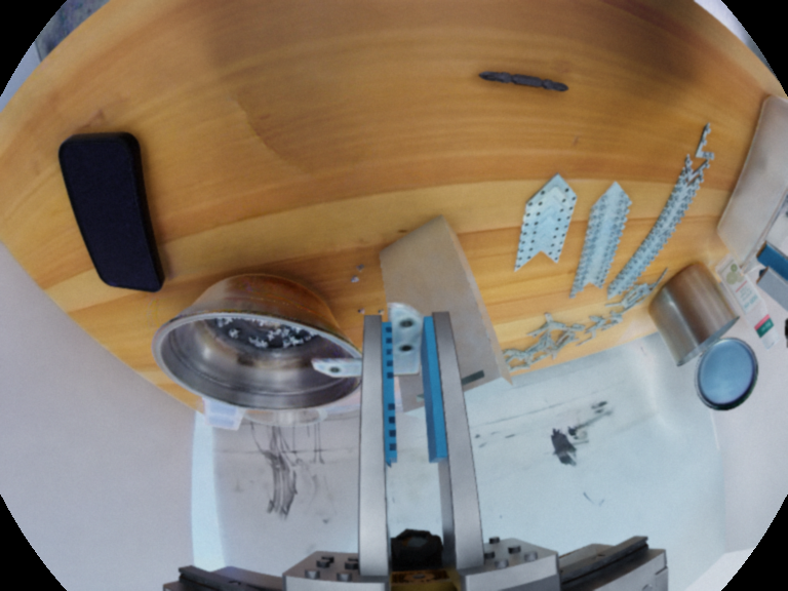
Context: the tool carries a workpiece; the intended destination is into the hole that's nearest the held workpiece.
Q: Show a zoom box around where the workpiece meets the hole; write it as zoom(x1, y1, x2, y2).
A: zoom(310, 260, 540, 490)
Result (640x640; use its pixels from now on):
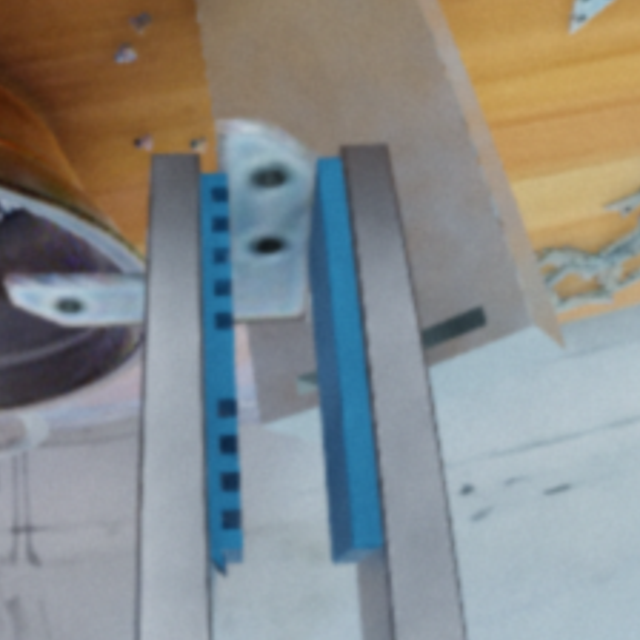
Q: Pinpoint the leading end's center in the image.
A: (307, 316)
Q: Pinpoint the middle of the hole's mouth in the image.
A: (387, 353)
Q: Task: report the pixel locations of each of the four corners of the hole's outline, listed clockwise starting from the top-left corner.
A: (295, 377), (481, 305), (487, 324), (298, 395)
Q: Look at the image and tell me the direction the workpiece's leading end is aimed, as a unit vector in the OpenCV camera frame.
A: [0.72, 0.47, 0.52]
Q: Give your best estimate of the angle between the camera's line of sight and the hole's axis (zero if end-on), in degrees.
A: 28°
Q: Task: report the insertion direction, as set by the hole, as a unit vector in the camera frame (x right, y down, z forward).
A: [0.57, 0.45, 0.69]
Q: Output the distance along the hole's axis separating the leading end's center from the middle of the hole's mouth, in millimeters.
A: 33.6 mm
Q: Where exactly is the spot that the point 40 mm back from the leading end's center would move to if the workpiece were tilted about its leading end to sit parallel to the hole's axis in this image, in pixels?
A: (143, 230)
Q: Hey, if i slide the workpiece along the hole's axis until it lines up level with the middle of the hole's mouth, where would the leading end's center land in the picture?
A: (395, 359)
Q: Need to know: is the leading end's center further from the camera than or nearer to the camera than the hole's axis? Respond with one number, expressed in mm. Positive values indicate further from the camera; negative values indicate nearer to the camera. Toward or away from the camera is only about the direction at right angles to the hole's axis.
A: -2.2
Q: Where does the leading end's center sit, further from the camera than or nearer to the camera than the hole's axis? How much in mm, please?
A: nearer, 2.2 mm
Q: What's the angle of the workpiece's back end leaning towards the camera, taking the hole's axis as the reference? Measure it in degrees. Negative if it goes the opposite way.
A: -13
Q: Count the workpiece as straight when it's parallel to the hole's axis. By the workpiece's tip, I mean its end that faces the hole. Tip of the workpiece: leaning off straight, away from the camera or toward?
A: Toward
